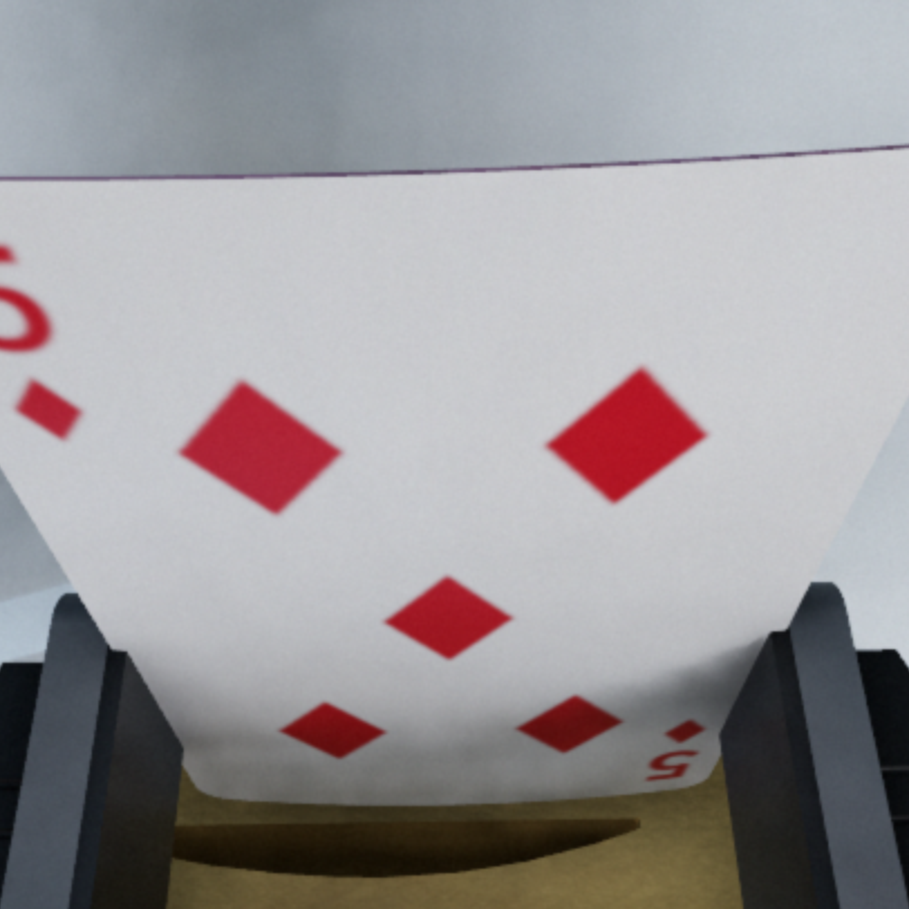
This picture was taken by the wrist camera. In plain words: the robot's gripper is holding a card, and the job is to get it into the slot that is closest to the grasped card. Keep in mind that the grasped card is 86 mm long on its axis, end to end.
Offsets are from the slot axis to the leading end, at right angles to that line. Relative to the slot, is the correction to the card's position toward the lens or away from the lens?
Toward the lens

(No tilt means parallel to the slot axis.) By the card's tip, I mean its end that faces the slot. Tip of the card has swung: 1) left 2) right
2

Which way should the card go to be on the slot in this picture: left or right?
left

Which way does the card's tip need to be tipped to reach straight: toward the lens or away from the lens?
Toward the lens, by 3°.

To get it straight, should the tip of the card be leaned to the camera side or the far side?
Lean it 3° to the camera side.

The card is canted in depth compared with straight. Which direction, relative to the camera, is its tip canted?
Away from the camera
